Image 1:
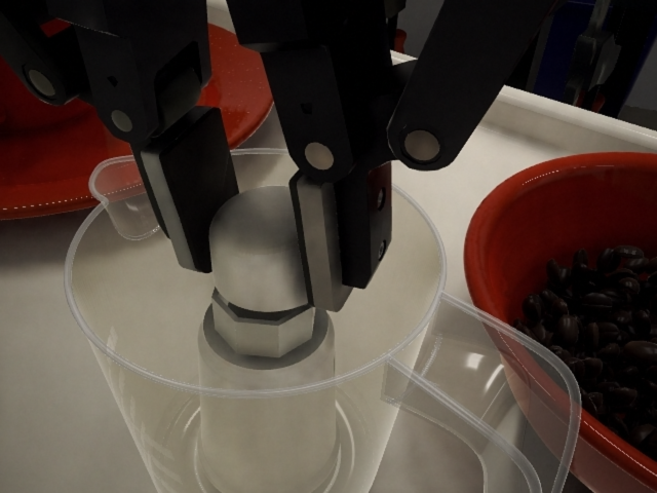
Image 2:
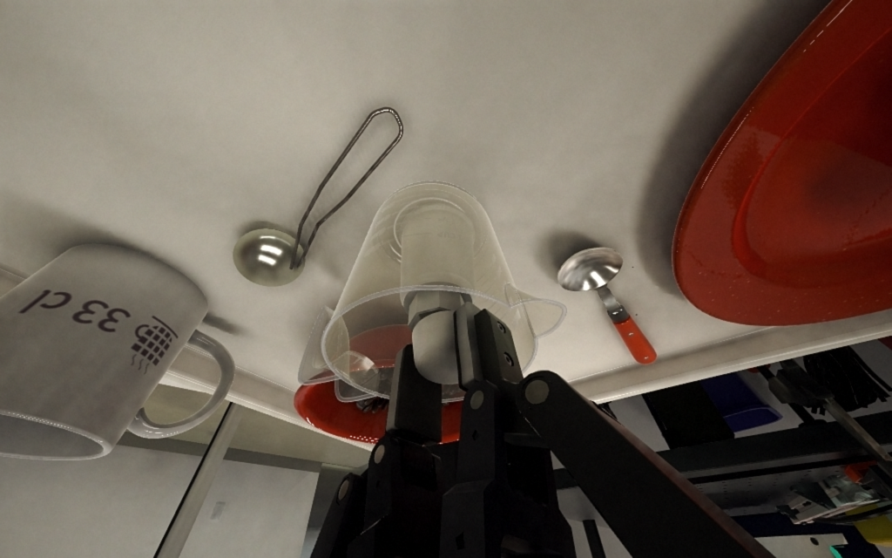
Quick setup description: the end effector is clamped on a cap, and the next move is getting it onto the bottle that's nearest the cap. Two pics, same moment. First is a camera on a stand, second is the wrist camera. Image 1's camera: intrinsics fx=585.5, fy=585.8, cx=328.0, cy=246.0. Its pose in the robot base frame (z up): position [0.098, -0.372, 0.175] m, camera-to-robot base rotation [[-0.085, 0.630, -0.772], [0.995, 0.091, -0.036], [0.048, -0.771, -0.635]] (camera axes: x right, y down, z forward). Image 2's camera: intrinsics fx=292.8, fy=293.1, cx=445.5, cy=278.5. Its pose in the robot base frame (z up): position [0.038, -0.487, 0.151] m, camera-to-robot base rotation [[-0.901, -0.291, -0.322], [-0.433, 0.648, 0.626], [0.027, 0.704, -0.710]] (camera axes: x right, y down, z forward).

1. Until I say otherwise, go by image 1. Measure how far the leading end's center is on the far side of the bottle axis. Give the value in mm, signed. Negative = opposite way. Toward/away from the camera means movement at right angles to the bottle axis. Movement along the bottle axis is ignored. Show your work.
Image 1: leading end at (276, 264), bottle at (265, 287)
Image 2: leading end at (448, 336), bottle at (438, 326)
Let g be the gap along the axis, d the offset away from image 1's camera, and s the offset to the right in image 1
s ≈ 2.9 mm
In image 1 it looks 5.7 mm out along the axis: 0.73 g + 0.69 d - 0.01 s = 5.7
In image 2 it looks 4.5 mm across the axis (right is positive): 0.97 d - 0.26 s = 4.5
Solving: g = 2.7 mm, d = 5.4 mm
=> 5.4
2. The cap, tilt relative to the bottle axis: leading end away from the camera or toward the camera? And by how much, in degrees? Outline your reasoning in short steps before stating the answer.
If it were straight, the cap would be seen about 49° from end-on
It's seen about 48° from end-on
Its rear end leans 49 - 48 = 1° toward the camera, so its leading end points away from the camera
=> away, 1 degree
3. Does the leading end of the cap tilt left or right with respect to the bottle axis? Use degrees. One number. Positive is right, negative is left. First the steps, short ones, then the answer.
Leading end at (276, 264)
10 mm back along its center line: (271, 233)
If it were straight, that would be at (276, 232)
The difference has a component of 5.0 px left
At about 4.18 px/mm, that's 5.0 / 4.18 = 1.2 mm
Its rear end leans asin(1.2 / 10) = 7° that way, so its leading end points right
=> 7
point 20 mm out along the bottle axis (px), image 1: (263, 222)
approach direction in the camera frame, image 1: [-0.05, 0.77, 0.63]
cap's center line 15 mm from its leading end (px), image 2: (450, 365)
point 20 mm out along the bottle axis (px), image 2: (438, 368)
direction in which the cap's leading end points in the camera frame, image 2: [-0.04, -0.61, 0.79]
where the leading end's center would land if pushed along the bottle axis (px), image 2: (448, 331)
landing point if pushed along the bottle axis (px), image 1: (276, 272)
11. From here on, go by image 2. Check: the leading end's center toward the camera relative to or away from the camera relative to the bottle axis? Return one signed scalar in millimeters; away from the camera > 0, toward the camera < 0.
4.3
